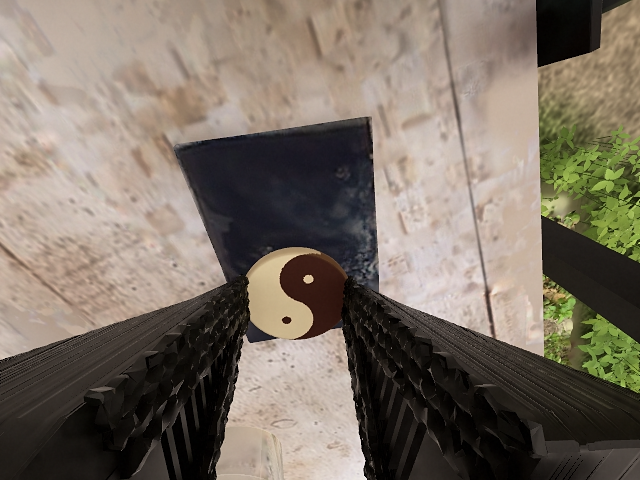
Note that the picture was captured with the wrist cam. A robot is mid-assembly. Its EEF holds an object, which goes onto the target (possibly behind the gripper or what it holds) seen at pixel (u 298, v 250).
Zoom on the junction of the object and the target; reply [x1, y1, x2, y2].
[100, 40, 480, 420]
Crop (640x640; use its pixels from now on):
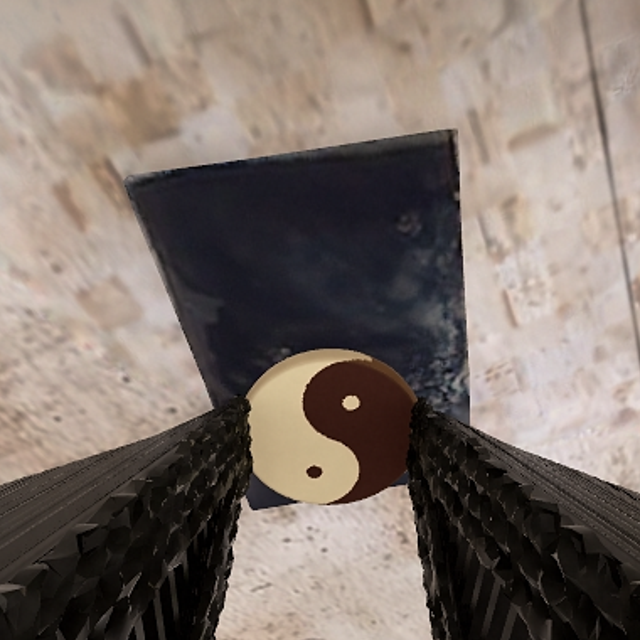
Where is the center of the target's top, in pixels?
(333,355)
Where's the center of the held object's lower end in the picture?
(332,427)
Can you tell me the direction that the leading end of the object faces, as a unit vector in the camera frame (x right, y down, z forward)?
[-0.08, -0.40, 0.91]
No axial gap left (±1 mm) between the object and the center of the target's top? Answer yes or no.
No
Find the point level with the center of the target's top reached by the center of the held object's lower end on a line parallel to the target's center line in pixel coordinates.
(333,353)
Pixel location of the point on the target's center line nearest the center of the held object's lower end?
(331,429)
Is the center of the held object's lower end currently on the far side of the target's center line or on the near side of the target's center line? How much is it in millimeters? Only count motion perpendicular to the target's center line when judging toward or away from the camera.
Near side, 0.6 mm
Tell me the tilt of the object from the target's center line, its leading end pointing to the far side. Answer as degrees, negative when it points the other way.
4
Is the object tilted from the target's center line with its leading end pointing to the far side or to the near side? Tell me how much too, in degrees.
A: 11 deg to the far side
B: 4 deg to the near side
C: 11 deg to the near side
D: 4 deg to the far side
D
